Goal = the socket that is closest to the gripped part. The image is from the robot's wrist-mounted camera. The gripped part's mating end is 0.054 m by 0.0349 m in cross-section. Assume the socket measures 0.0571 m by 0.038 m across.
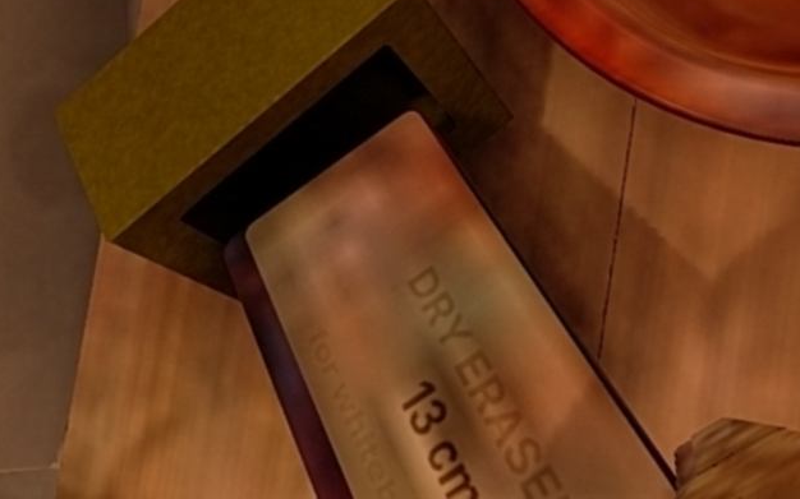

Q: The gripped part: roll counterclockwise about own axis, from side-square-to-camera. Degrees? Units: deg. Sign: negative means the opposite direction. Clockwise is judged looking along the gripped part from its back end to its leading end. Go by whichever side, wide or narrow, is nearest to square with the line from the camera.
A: +11
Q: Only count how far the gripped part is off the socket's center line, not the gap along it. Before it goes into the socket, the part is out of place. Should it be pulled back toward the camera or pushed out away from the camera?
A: Pulled back
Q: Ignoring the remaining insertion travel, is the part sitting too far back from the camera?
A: Yes.
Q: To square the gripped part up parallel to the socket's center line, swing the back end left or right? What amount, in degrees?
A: right, 3 degrees
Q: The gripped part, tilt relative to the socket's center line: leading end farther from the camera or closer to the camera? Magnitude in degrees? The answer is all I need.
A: farther, 7 degrees
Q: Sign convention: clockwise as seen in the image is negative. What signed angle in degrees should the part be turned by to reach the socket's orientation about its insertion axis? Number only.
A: 4
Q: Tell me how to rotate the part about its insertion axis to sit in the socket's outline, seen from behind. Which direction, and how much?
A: Counterclockwise, 4 degrees
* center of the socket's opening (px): (325, 169)
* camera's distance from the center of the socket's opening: 20.1 cm
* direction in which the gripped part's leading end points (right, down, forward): [-0.39, -0.68, 0.62]
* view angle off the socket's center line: 53 degrees
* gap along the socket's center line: 4.4 mm
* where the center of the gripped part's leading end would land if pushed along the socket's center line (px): (344, 199)
